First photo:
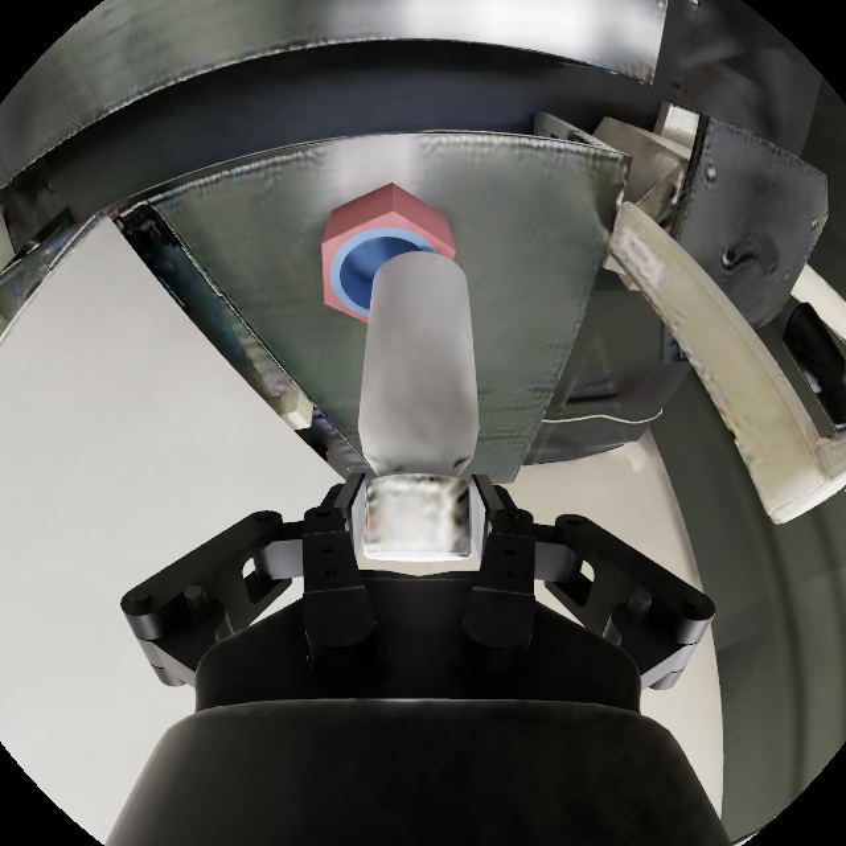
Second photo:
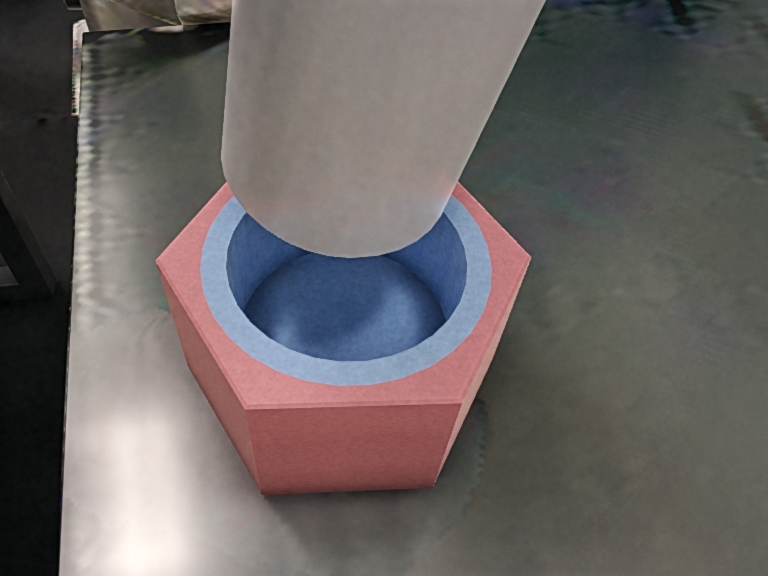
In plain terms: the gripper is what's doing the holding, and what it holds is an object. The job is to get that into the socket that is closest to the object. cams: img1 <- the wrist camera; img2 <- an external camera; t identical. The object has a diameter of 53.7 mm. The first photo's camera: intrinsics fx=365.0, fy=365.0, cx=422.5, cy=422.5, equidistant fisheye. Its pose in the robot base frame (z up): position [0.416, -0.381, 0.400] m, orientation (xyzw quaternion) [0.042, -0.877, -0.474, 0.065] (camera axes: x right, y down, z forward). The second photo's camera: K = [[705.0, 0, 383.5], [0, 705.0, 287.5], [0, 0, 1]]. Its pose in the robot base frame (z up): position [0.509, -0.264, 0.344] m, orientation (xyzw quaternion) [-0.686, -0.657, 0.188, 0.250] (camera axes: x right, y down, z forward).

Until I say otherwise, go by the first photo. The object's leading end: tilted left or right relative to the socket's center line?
Right
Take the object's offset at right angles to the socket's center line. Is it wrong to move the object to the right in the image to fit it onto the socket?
Yes
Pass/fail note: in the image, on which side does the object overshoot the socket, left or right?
Right
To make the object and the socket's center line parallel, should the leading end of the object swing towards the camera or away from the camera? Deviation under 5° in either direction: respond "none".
Away
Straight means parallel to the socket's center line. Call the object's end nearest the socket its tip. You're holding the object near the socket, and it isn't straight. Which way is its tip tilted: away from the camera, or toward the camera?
toward
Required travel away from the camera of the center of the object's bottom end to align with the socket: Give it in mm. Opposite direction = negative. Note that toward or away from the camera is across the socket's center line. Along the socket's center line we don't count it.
-0.5
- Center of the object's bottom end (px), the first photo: (420, 283)
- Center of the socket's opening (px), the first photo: (386, 277)
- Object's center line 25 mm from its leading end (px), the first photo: (419, 315)
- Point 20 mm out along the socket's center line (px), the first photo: (386, 297)
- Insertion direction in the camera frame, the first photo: [-0.07, -0.84, 0.54]
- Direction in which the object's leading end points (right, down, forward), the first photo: [0.00, -0.91, 0.41]
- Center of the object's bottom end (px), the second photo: (336, 171)
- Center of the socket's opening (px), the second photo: (348, 257)
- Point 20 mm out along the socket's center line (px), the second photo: (351, 197)
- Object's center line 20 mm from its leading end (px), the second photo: (353, 109)
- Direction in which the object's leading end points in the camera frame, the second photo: [-0.24, 0.54, 0.81]
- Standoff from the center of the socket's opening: 8.5 mm
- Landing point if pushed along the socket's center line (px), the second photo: (335, 196)
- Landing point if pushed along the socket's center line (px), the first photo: (419, 275)
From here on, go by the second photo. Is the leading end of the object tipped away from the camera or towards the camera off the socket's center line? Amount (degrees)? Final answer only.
3° away
